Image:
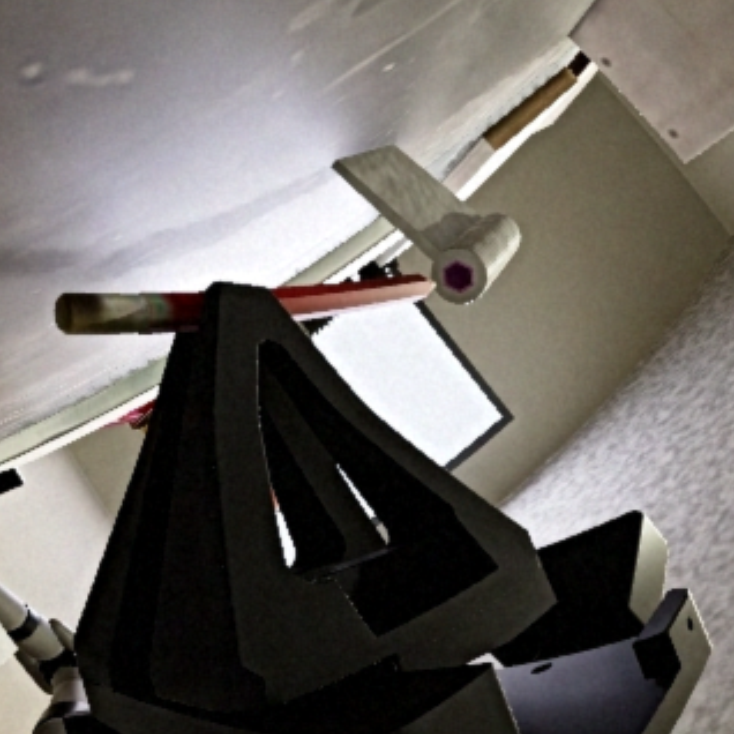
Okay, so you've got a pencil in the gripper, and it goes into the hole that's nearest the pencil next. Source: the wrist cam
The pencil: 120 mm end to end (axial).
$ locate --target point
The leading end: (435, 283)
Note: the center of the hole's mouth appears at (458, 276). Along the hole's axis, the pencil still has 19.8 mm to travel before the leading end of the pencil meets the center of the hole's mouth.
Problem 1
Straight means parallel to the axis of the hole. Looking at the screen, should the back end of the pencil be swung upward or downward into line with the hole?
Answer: downward
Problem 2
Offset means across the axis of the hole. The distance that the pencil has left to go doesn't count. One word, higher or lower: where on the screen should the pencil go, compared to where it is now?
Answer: lower
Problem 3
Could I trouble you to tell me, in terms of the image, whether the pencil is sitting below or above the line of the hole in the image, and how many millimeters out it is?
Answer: Above, 4.2 mm
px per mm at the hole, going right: 2.7
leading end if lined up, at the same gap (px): (438, 296)
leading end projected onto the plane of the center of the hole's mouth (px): (455, 265)
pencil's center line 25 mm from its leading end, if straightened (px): (403, 312)
